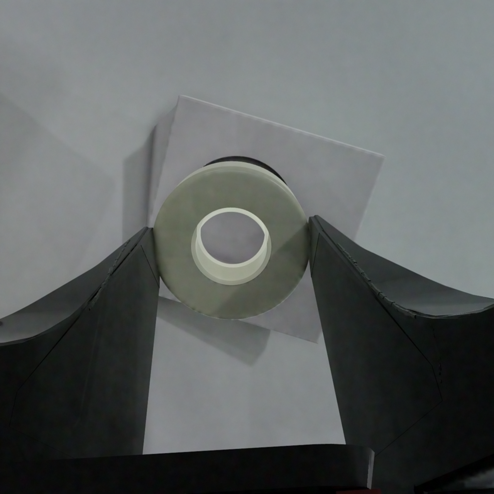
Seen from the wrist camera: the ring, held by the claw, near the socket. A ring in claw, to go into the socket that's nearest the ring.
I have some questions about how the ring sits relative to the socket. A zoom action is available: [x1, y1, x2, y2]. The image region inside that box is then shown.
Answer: [150, 120, 400, 370]
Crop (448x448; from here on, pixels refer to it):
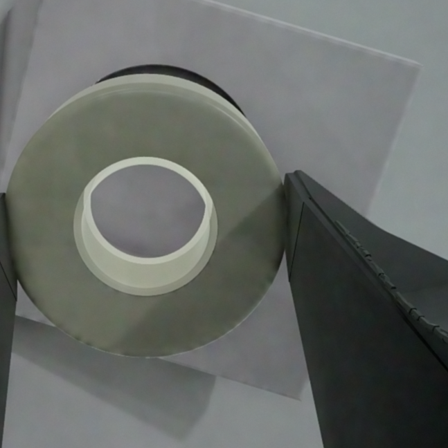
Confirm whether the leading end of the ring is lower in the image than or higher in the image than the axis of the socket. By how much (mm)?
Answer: higher, 5 mm
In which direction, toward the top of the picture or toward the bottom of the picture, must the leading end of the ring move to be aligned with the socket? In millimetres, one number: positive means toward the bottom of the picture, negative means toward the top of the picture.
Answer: 5
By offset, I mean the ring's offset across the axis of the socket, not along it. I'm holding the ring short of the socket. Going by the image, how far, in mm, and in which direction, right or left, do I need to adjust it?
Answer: 5 mm, left
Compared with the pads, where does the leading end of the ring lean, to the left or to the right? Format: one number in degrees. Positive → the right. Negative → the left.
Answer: 0
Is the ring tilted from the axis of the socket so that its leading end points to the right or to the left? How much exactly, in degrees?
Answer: left, 6°
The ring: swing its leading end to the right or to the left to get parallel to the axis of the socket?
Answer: right
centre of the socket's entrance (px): [155, 169]
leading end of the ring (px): [148, 202]
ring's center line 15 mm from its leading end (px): [145, 223]
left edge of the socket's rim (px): [53, 167]
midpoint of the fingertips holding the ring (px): [142, 173]
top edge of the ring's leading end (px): [147, 73]
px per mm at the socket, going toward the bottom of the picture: 4.0
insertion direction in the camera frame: [0.09, -0.27, 0.96]
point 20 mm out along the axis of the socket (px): [145, 188]
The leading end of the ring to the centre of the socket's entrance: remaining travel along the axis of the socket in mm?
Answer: Can't tell exactly from nearly end-on: roughly 50 to 73 mm. A look from the side would help.
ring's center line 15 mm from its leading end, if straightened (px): [137, 224]
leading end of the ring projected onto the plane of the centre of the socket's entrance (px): [174, 149]
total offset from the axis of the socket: 7 mm
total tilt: 6°
